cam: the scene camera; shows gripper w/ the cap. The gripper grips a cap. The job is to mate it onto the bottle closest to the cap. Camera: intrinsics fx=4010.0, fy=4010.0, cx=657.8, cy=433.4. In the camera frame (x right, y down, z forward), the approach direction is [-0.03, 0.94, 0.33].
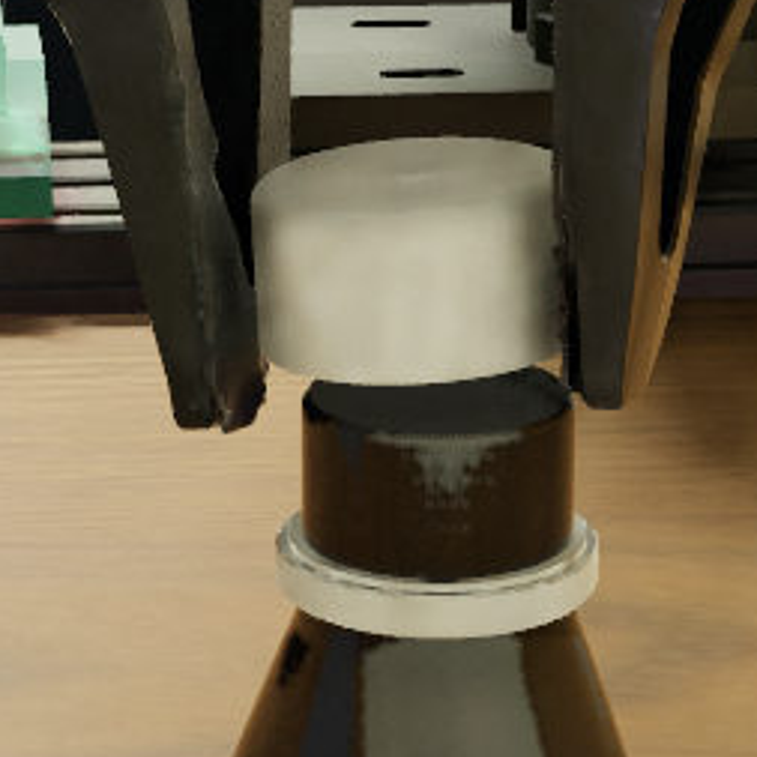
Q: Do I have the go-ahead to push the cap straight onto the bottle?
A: No. Swing the cap's upper end 4° right, pivoting on its bottom. Move the cap 1.4 mm right and 4.7 mm toward the camera. Then slide it straight on.
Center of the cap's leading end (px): (424, 336)
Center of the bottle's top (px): (439, 391)
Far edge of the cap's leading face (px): (425, 292)
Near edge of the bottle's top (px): (439, 437)
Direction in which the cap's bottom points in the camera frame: [0.05, 0.95, 0.31]
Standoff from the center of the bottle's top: 3.8 mm
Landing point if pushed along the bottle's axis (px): (424, 375)
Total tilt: 5°
